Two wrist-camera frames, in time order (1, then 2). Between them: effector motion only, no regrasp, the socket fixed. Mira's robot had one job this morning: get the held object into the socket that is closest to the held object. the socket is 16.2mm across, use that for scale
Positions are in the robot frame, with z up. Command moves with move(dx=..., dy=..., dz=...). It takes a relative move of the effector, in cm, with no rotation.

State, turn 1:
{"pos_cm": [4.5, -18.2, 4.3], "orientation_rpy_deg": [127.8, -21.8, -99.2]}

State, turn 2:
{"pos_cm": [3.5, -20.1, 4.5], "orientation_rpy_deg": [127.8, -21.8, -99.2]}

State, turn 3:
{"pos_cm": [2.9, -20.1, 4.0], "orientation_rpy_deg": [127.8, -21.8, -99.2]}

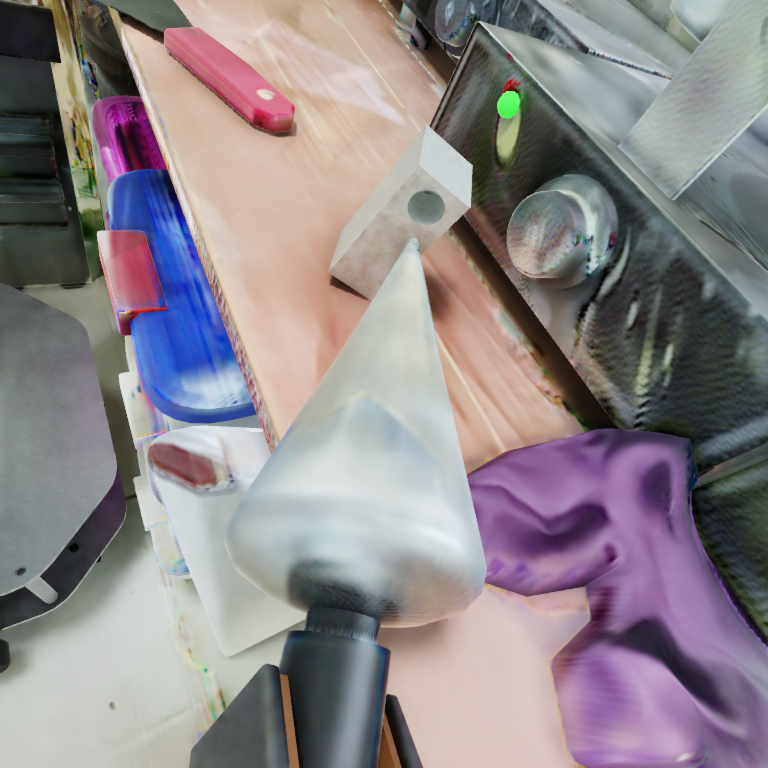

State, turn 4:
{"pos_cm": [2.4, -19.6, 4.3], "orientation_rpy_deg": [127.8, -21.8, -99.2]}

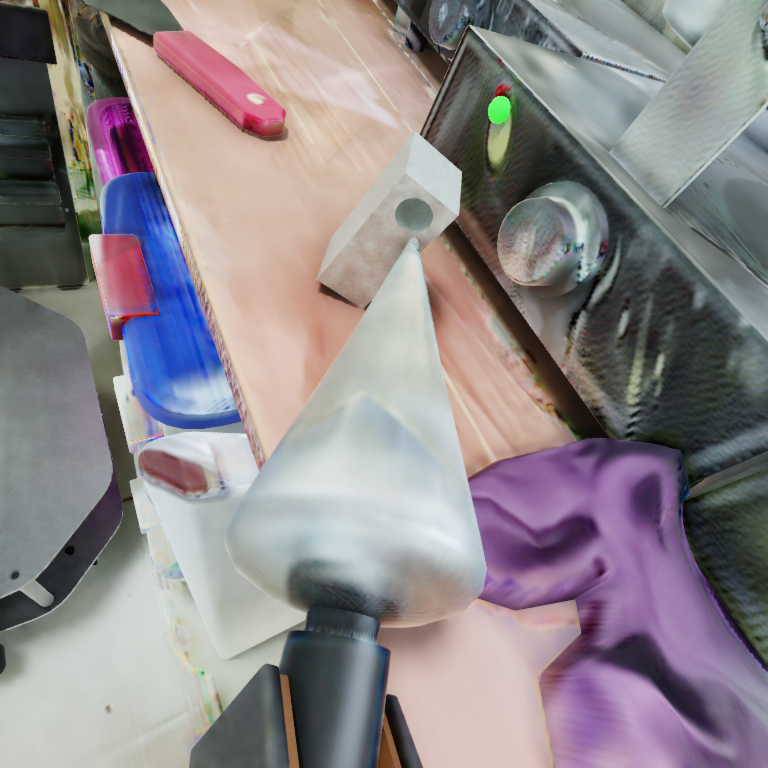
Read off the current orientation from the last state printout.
[127.8, -21.8, -99.2]
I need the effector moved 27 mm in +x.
move(dx=2.7, dy=0.0, dz=0.0)
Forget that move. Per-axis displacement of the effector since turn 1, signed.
[-2.1, -1.4, 0.0]
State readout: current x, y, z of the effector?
[2.4, -19.6, 4.3]
